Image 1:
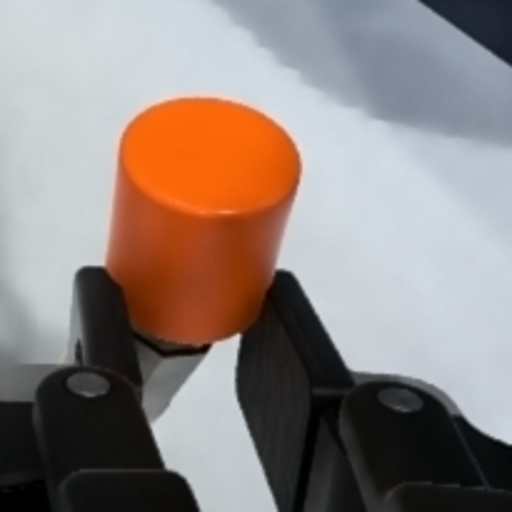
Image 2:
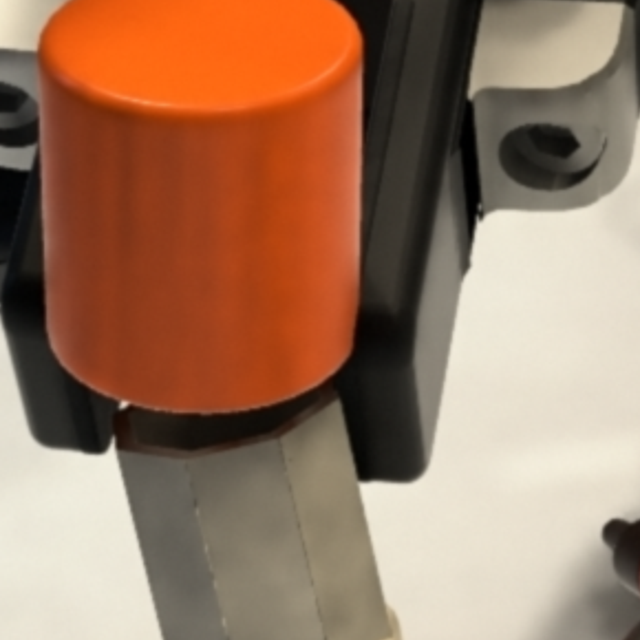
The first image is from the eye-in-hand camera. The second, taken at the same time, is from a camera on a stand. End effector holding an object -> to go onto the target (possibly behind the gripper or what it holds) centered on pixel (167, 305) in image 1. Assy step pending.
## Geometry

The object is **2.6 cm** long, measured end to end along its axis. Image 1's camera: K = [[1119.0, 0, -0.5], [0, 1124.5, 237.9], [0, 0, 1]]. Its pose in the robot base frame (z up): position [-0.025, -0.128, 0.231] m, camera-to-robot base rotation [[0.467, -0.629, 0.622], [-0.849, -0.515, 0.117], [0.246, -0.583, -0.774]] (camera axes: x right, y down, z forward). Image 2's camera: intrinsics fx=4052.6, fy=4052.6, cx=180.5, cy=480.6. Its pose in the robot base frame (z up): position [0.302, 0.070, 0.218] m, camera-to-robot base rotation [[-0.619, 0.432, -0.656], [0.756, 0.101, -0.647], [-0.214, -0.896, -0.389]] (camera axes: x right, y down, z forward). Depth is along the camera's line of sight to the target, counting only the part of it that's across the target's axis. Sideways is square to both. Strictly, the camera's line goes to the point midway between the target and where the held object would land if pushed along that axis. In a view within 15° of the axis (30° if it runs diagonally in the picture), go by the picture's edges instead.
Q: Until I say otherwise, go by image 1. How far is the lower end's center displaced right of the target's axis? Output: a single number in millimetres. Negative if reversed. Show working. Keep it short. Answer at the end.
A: Lower end at [184, 284], target at [167, 305]
Gap along the axis ≈ 6.1 mm
Pushed straight on, it lands at [169, 306]
Its miss has a component of 2.1 px right
Scale that way ≈ 6.56 px/mm
Offset = 2.1 / 6.56 = 0.3 mm
So: 0.3

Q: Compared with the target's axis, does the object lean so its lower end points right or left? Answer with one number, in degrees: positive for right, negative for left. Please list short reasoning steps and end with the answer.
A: Lower end at [184, 284]
20 mm back along its center line: [203, 185]
If it were straight, that would be at [239, 203]
The difference has a component of 39.4 px left
At about 7.38 px/mm, that's 39.4 / 7.38 = 5.3 mm
Its upper end leans asin(5.3 / 20) = 15° that way, so its lower end points right
So: 15
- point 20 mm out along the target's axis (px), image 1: [219, 229]
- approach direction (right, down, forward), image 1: [-0.25, 0.58, 0.77]
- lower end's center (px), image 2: [203, 335]
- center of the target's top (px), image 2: [222, 406]
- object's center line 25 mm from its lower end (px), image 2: [200, 50]
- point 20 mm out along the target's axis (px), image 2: [168, 171]
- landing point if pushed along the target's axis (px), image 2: [219, 405]

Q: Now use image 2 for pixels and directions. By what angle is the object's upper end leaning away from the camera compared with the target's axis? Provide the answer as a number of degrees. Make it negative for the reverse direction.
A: -11
